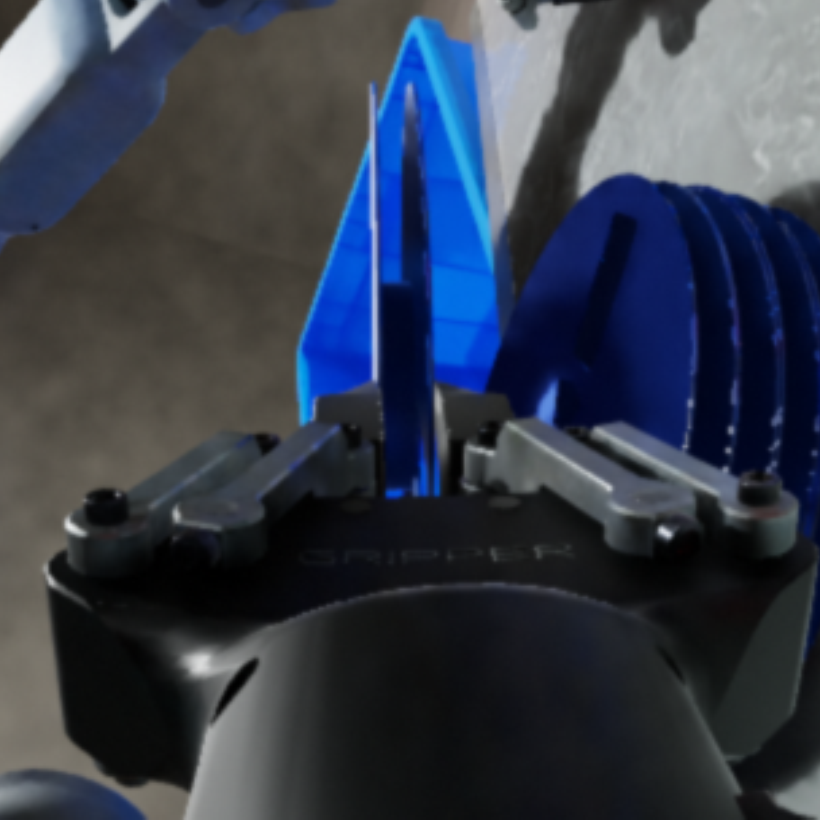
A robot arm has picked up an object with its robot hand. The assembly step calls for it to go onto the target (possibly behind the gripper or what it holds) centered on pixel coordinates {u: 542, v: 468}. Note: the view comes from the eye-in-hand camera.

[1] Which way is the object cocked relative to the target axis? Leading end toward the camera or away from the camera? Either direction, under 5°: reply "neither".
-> Toward

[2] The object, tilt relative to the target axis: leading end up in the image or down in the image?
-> Up

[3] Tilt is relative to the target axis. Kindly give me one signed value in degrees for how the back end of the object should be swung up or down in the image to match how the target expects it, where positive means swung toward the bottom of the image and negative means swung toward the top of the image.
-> -14.9°

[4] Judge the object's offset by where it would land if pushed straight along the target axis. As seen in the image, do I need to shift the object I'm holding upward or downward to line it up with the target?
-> downward

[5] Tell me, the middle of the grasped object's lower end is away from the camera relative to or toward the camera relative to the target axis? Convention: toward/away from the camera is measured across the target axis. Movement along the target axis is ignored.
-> Away

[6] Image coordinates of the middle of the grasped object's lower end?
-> [414, 386]

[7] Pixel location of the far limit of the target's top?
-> [468, 445]

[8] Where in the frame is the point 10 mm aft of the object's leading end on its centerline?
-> [380, 386]

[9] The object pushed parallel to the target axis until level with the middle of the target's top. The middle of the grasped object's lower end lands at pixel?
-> [544, 416]
